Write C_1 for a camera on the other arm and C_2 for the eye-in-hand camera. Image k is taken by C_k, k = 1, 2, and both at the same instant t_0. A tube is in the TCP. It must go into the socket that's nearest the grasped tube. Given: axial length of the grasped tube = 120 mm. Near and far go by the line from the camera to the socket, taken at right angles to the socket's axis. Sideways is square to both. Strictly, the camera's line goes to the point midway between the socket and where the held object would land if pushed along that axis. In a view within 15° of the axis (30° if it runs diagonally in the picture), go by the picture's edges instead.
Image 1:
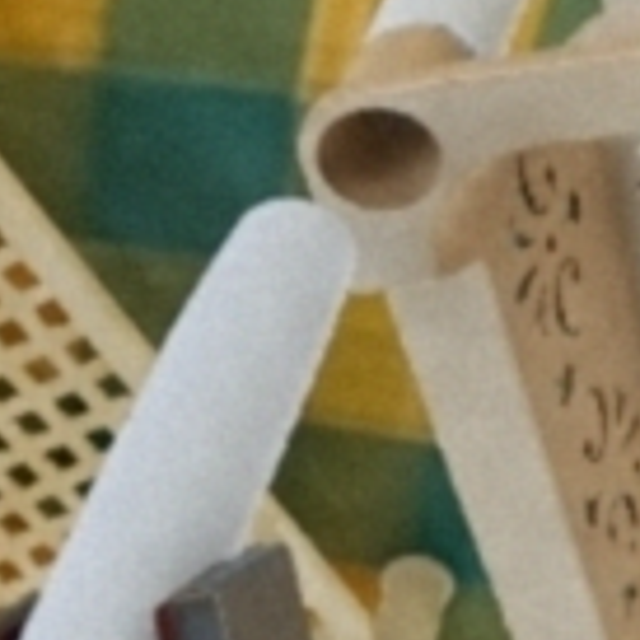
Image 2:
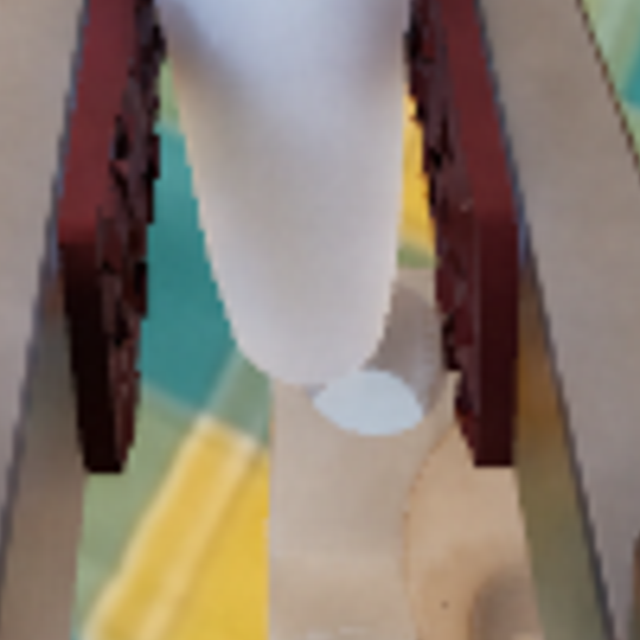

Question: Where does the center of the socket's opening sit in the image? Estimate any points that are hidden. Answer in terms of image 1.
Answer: (379, 159)
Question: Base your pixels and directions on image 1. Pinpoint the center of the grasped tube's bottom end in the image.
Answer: (295, 249)
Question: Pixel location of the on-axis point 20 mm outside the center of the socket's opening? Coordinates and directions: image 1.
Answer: (339, 256)
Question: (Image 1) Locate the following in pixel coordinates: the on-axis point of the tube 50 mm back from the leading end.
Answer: (162, 530)
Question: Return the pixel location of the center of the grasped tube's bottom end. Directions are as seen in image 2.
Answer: (307, 309)
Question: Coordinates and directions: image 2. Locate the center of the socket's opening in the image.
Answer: (372, 354)
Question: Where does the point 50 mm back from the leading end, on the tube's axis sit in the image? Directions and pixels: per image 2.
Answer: (290, 75)
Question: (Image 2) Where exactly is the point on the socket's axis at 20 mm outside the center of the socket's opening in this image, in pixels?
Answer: (378, 295)
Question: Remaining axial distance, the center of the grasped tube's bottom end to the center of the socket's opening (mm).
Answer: 16.2 mm
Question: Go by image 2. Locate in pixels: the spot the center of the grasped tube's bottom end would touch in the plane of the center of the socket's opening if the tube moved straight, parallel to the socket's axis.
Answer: (308, 356)
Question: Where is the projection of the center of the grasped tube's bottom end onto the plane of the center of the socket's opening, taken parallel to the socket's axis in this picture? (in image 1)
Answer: (329, 171)
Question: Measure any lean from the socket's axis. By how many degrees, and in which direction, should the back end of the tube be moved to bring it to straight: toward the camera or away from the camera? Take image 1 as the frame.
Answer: 2°, away from the camera
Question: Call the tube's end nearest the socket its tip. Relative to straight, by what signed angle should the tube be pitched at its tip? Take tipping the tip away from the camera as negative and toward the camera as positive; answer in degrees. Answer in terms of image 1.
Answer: +2°
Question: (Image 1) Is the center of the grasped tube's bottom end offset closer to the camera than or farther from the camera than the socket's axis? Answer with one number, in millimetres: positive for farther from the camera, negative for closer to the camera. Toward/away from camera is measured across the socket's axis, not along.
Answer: 4.3
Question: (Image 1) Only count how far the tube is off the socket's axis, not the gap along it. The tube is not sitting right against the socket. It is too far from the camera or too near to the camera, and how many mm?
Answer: Too far from the camera, by 4.3 mm.
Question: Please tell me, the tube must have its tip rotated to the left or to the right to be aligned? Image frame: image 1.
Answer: To the left.
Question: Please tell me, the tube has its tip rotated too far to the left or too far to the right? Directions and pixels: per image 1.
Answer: Too far to the right.
